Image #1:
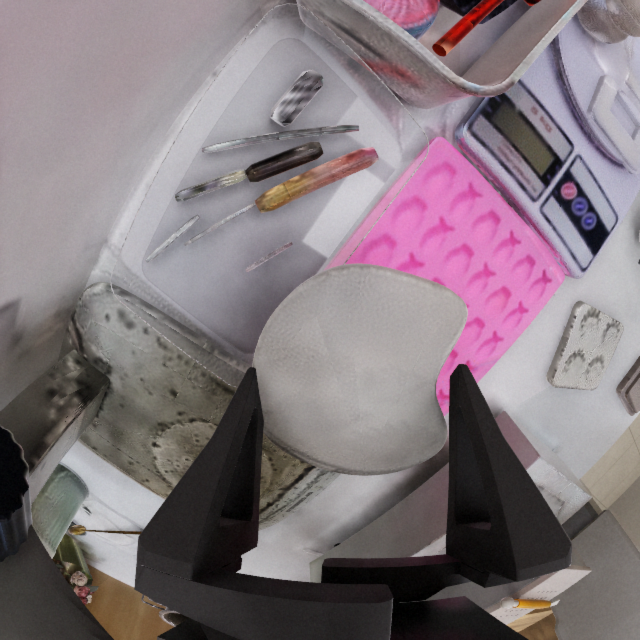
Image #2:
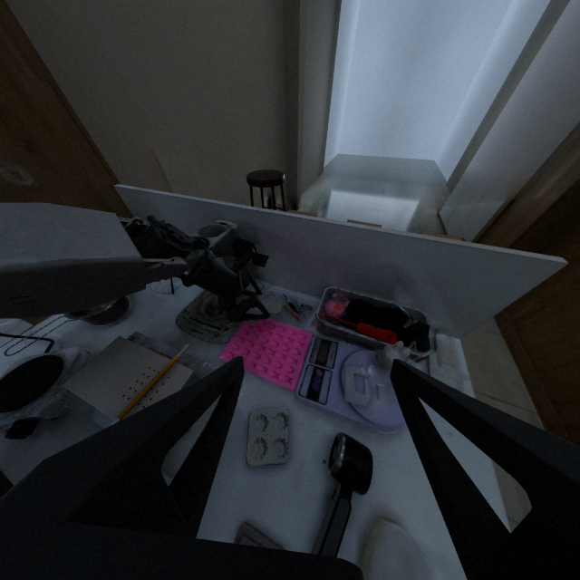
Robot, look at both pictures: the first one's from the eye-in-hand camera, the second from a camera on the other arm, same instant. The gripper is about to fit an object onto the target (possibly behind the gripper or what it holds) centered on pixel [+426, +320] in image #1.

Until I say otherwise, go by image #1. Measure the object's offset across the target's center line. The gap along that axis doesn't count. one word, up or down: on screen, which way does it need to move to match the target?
down

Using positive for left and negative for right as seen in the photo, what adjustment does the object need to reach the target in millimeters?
-55.2 mm

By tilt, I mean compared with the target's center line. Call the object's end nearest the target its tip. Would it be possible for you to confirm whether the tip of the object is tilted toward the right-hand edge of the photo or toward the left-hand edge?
It is tilted toward the right-hand edge.

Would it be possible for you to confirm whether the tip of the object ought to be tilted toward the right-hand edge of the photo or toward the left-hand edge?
It ought to be tilted toward the left-hand edge.
